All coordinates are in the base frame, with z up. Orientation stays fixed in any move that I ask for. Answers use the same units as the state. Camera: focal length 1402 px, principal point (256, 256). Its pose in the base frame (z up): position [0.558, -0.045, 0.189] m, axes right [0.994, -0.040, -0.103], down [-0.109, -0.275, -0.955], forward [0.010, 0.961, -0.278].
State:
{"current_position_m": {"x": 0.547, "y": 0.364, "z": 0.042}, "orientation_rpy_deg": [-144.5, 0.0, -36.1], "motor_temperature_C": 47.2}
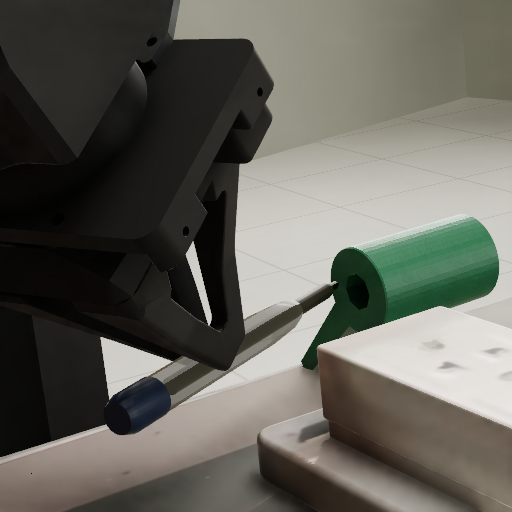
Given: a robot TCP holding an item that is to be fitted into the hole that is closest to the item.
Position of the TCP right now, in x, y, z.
{"x": 0.547, "y": 0.364, "z": 0.042}
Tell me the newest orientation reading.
[-144.5, 0.0, -36.1]
